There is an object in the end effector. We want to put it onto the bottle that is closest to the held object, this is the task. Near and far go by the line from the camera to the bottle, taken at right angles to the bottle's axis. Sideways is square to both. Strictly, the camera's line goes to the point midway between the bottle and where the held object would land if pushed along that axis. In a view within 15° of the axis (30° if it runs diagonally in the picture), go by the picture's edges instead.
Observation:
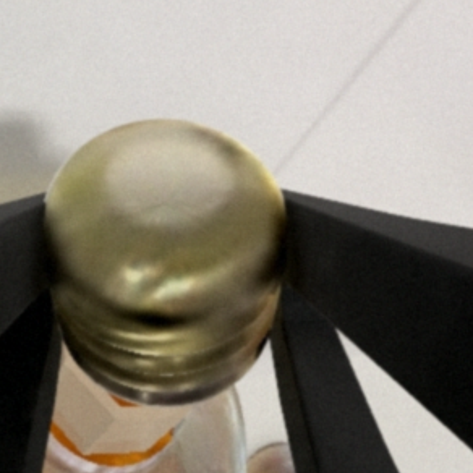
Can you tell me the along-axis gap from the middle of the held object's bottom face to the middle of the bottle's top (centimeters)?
0.77

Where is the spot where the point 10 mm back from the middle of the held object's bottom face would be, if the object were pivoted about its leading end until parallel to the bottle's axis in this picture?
(195, 250)

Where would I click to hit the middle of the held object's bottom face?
(165, 288)

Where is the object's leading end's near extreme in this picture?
(97, 384)

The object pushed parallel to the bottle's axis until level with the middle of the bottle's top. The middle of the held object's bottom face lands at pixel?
(145, 313)

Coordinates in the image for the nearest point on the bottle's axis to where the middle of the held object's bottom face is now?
(163, 304)

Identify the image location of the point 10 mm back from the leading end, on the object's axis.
(167, 246)

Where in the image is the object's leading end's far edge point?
(219, 211)

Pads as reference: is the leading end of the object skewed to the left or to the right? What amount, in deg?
1° left

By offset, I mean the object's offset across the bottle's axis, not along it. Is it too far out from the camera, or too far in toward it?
Too far out from the camera, 2.0 mm.

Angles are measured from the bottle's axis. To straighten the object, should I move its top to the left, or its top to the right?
Top to the right

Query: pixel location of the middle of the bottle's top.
(143, 329)
